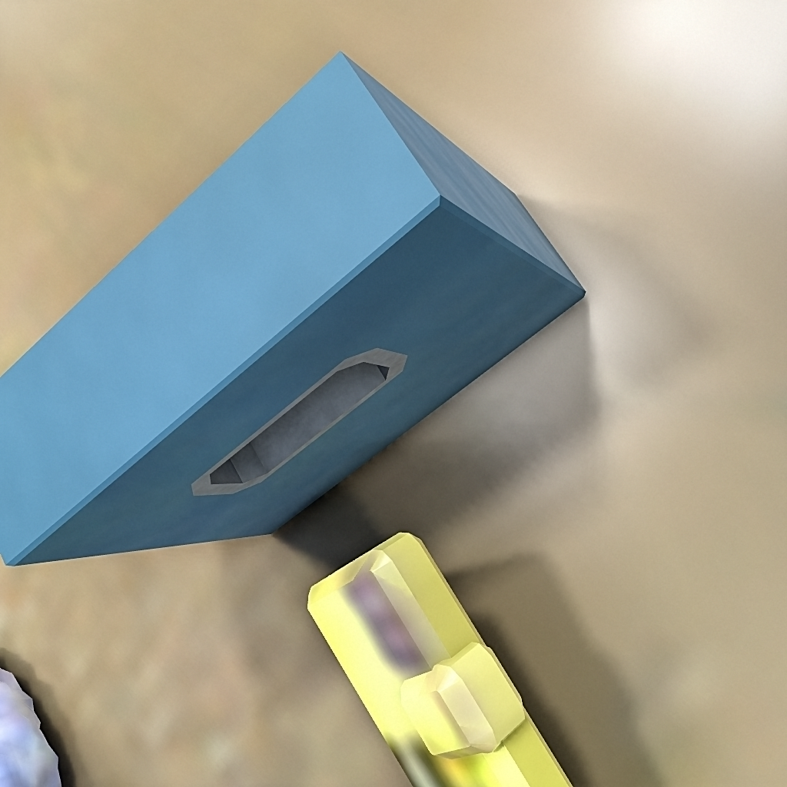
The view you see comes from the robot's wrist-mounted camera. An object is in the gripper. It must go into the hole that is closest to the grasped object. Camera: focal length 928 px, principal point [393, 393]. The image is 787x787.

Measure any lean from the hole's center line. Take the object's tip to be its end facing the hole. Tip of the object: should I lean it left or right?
Right.
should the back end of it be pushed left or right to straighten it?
left
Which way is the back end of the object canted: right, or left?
It's canted right.
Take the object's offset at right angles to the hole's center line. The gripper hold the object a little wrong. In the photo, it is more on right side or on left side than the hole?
Left side
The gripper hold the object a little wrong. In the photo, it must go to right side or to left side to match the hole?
Right side
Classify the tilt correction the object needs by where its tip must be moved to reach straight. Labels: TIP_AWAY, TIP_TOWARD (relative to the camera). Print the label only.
TIP_AWAY
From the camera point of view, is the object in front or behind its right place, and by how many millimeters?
Behind, 11.4 mm
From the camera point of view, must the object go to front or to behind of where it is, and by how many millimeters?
To front, 11.4 mm
